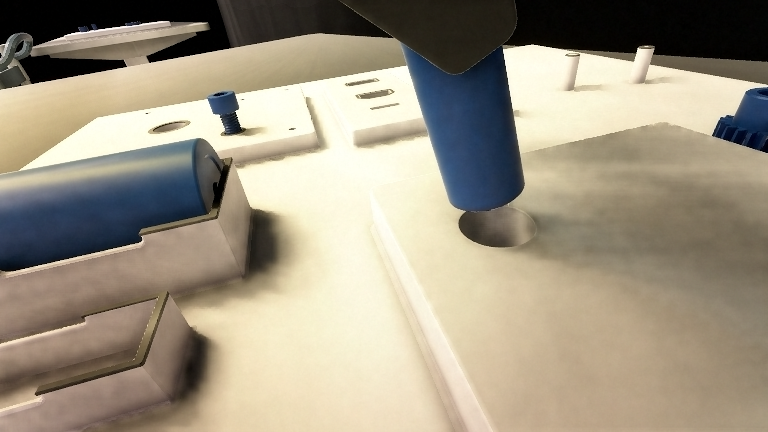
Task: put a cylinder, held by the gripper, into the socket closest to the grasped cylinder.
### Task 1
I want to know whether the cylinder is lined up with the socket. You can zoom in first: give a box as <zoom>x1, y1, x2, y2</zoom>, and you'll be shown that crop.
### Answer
<zoom>350, 20, 650, 320</zoom>
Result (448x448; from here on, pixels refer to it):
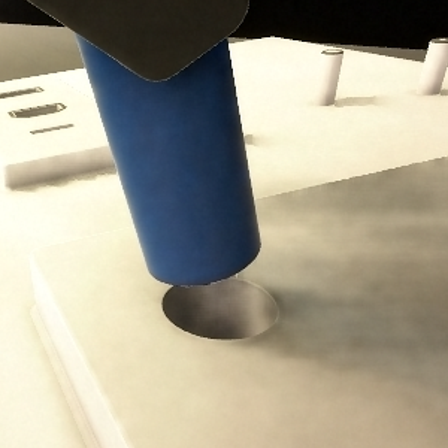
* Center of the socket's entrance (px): (218, 304)
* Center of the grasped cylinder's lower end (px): (202, 255)
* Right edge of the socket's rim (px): (277, 309)
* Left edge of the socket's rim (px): (162, 300)
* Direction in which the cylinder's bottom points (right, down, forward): [0.35, 0.78, 0.52]
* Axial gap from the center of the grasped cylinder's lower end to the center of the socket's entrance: 0.9 cm
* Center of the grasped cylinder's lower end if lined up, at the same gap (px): (222, 253)
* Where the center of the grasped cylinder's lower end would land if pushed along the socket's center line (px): (198, 305)

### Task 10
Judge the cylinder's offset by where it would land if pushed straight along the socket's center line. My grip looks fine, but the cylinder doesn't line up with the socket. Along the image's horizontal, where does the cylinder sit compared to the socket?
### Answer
To the left of it.

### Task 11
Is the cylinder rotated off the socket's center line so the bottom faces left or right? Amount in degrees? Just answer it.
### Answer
Right, 14°

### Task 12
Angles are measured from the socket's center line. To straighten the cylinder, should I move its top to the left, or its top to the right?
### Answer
Top to the right
